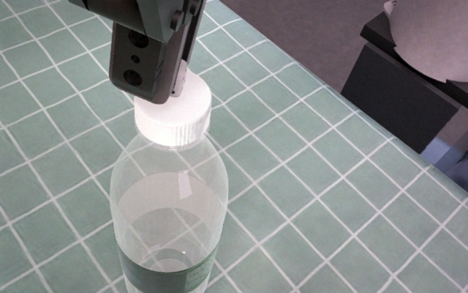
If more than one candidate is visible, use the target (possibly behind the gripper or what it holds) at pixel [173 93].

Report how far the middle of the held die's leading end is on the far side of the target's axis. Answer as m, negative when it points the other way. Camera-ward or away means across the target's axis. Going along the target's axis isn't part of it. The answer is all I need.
-0.0006
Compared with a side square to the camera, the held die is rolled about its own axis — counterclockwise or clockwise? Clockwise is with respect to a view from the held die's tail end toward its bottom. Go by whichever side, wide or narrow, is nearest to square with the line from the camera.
Clockwise
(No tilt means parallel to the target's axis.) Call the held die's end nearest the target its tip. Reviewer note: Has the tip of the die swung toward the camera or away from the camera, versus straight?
The tip has swung 5.5° toward the camera.
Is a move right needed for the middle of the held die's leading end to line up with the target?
Yes
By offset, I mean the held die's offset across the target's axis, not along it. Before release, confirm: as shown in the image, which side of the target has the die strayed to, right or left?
Left
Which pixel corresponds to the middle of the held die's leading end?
(167, 87)
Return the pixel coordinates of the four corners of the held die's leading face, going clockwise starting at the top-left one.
(156, 75), (185, 81), (179, 100), (149, 94)
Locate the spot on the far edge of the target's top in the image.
(174, 66)
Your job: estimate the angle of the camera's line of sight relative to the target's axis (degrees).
42.0°
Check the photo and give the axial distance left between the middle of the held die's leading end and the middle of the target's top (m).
0.0039 m
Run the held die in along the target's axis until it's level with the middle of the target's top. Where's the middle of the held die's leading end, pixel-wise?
(167, 94)
